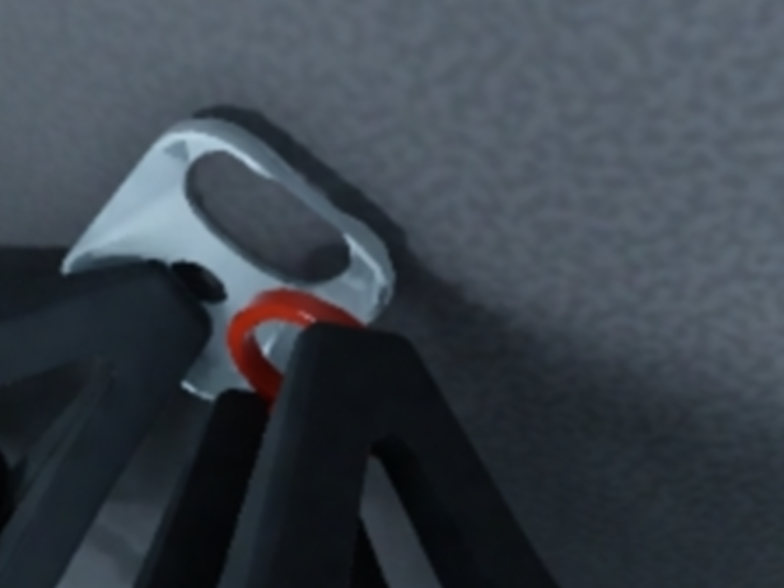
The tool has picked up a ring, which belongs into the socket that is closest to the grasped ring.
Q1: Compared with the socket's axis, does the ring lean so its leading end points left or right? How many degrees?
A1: Right, 3°
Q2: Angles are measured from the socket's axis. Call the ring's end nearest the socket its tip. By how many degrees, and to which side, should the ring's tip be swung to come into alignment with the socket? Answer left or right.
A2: 3 degrees, left
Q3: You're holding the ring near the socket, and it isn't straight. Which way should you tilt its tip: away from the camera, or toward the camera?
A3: toward
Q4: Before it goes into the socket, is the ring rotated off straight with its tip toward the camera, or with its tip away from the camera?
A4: It's rotated with its tip away from the camera.
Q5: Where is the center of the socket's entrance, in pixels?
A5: (208,285)
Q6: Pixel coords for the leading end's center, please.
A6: (333,365)
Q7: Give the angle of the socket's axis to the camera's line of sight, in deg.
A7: 55°
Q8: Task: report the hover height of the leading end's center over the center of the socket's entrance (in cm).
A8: 0.61 cm
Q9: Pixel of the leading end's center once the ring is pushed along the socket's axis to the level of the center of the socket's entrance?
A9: (350,332)
